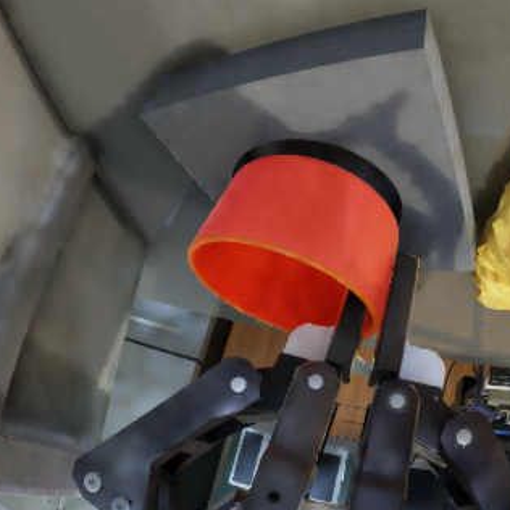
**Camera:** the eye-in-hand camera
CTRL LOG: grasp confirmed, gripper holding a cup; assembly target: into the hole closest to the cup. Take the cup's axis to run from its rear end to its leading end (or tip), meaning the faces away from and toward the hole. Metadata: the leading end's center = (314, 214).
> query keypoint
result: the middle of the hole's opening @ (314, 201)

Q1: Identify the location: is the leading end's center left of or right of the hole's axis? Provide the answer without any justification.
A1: Right

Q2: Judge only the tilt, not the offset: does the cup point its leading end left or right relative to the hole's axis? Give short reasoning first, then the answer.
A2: Leading end at (314, 214)
30 mm back along its center line: (282, 290)
If it were straight, that would be at (292, 293)
The difference has a component of 10.1 px left
At about 3.28 px/mm, that's 10.1 / 3.28 = 3.1 mm
Its rear end leans asin(3.1 / 30) = 6° that way, so its leading end points right
Answer: Right

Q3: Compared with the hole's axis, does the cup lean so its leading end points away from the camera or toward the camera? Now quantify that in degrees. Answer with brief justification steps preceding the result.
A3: If it were straight, the cup would be seen about 57° from end-on
It's seen about 57° from end-on
Its rear end leans 57 - 57 = 0°
Answer: 0°

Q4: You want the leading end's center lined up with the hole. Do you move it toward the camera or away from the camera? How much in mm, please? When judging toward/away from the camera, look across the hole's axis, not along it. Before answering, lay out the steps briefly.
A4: Leading end at (314, 214), hole at (314, 201)
Gap along the axis ≈ 10.0 mm
Pushed straight in, it lands at (320, 191)
Its miss has a component of 12.2 px toward the camera
Scale that way ≈ 1.61 px/mm
Offset = 12.2 / 1.61 = 7.6 mm
Answer: 7.6 mm away

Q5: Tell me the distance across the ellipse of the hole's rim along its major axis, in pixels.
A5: 174

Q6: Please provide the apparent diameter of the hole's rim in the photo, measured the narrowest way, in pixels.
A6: 102

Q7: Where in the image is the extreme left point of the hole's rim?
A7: (230, 178)

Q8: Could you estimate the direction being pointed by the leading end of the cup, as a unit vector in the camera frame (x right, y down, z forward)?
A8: [0.31, -0.79, 0.52]

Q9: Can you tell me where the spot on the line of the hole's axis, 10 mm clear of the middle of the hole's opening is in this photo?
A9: (308, 224)

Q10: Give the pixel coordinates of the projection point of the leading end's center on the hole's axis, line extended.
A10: (308, 224)

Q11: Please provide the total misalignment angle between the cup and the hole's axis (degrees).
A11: 6

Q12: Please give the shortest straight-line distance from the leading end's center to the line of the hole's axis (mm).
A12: 7.7
